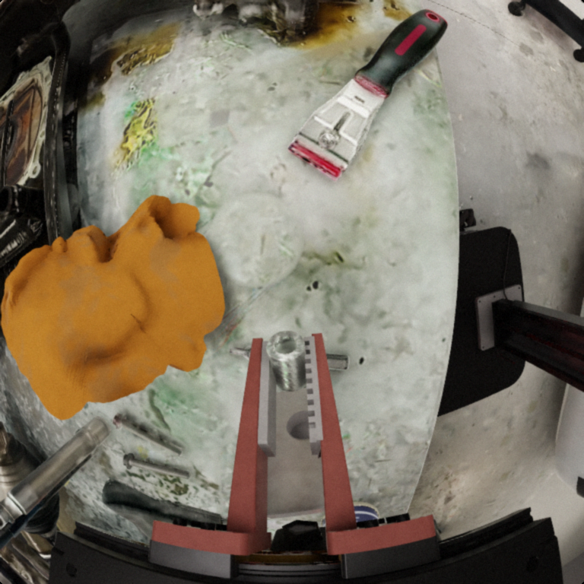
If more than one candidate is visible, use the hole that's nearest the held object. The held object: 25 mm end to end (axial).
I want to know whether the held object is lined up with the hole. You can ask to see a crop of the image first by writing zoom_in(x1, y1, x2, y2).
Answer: zoom_in(220, 290, 400, 470)
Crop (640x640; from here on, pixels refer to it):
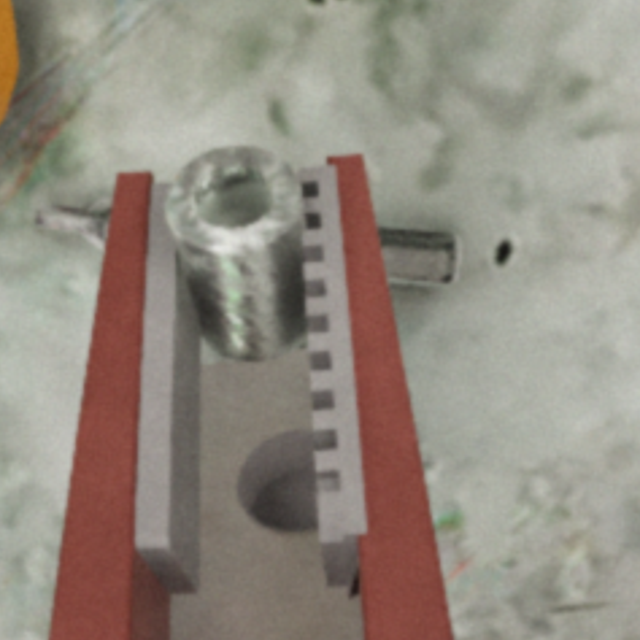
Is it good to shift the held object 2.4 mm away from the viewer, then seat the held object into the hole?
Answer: Not yet. That move goes the wrong way. Swing the held object's tail end 5° away from the viewer, pivoting on its leading end. Shift the held object 2.4 mm toward the viewer. Then guide it straight in.
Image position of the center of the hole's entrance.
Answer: [297, 483]
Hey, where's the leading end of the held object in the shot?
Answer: [258, 317]
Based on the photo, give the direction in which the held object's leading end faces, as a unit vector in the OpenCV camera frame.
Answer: [0.10, 0.72, 0.69]
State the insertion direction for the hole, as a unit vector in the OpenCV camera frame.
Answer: [0.12, 0.77, 0.63]
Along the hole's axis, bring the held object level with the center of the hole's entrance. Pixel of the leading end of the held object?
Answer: [292, 469]
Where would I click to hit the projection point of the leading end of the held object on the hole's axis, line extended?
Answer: [264, 333]
